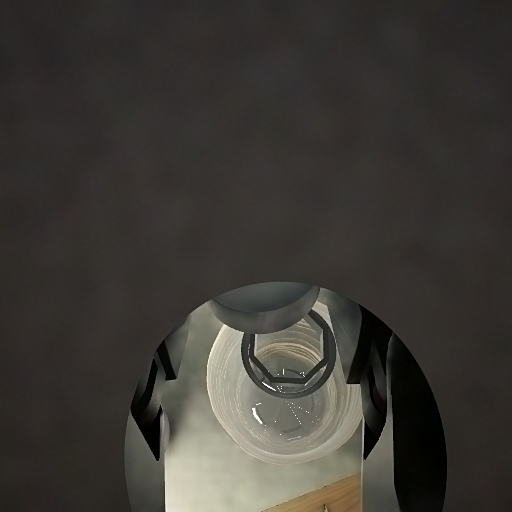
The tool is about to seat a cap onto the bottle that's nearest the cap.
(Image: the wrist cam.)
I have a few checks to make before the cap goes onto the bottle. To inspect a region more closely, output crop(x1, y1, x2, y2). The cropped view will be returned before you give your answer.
crop(140, 180, 380, 420)
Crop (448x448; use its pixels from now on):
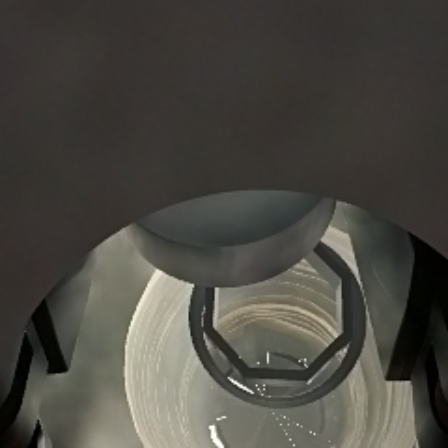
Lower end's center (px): (225, 183)
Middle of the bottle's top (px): (277, 302)
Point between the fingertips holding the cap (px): (221, 69)
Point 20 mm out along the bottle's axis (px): (280, 266)
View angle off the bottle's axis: 12 degrees
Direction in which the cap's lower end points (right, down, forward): [0.07, 0.55, 0.84]
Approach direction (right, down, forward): [0.06, 0.42, 0.90]

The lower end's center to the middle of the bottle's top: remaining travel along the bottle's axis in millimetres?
Hard to tell from nearly end-on: about 12 to 23 mm. A look from the side would settle it.
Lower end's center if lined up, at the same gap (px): (280, 268)
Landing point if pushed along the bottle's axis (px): (231, 230)

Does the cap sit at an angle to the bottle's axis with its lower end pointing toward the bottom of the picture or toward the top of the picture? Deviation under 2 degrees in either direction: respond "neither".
Down

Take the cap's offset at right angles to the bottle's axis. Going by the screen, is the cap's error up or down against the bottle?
The error is up on the screen.

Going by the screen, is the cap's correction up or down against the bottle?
The correction is down on the screen.

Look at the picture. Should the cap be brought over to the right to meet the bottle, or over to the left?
right

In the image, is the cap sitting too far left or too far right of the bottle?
Left
